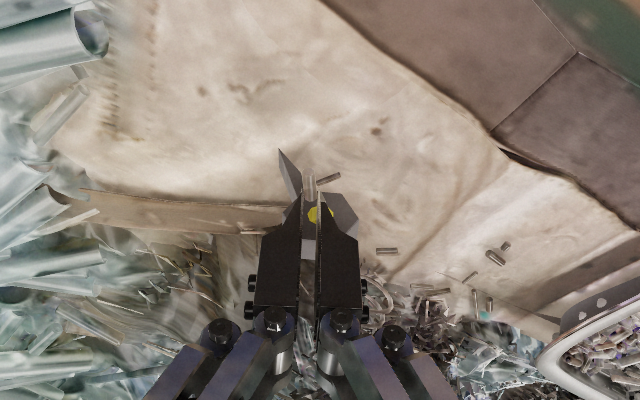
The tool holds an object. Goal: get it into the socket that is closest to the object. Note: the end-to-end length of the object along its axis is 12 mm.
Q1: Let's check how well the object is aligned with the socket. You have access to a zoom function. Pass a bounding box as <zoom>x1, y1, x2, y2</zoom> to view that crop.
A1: <zoom>240, 150, 380, 290</zoom>
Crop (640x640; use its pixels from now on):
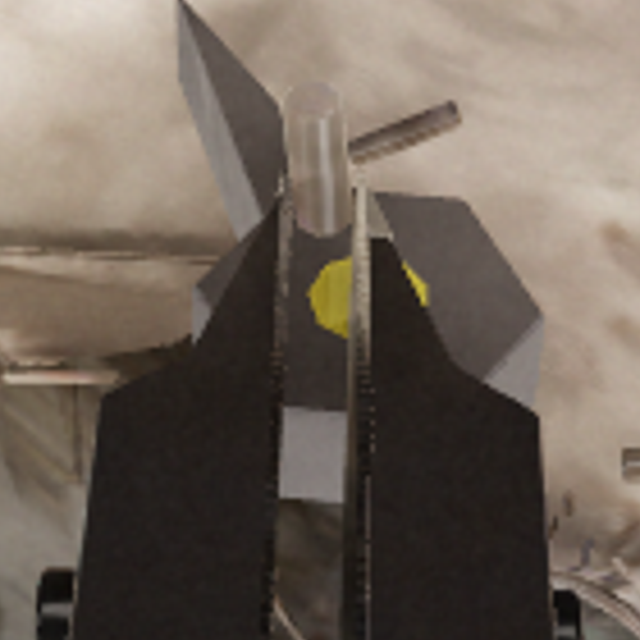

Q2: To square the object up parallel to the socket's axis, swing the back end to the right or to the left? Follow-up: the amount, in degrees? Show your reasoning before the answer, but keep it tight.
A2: Leading end at [325, 220]
10 mm back along its center line: [313, 120]
If it were straight, that would be at [328, 125]
The difference has a component of 15.0 px to the left
At about 13.53 px/mm, that's 15.0 / 13.53 = 1.1 mm
Its back end leans asin(1.1 / 10) = 6° that way, so its leading end points to the right
=> 6° right

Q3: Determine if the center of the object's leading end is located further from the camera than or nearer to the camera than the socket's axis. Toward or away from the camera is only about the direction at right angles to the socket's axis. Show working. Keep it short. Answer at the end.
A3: Leading end at [325, 220], socket at [368, 298]
Gap along the axis ≈ 19.9 mm
Pushed straight in, it lands at [320, 389]
Its miss has a component of 92.9 px nearer to the camera
Scale that way ≈ 8.95 px/mm
Offset = 92.9 / 8.95 = 10.4 mm
=> Nearer

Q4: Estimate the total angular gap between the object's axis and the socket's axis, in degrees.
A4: 7
